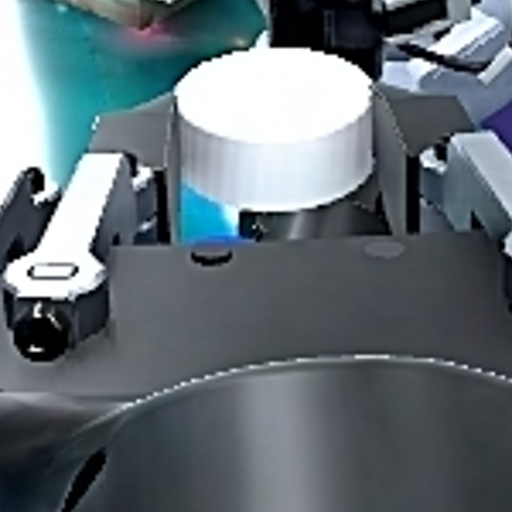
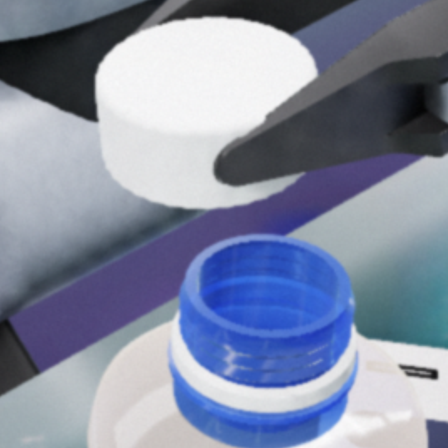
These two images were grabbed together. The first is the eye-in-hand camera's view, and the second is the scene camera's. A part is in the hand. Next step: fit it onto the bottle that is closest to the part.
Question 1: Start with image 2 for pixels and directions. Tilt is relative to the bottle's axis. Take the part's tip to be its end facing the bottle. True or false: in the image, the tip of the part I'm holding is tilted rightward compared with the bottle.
True

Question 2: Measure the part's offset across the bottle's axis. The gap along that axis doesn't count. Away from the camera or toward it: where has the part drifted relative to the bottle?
Away from it

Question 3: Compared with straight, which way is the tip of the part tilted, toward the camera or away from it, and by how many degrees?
Away from the camera, 2°

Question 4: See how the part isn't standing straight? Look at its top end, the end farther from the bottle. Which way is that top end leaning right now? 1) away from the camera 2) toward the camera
2

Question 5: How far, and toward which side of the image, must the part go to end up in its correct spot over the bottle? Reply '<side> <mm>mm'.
right 11.8mm

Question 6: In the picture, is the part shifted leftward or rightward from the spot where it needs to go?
It's shifted leftward.

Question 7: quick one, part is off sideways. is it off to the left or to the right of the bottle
to the left
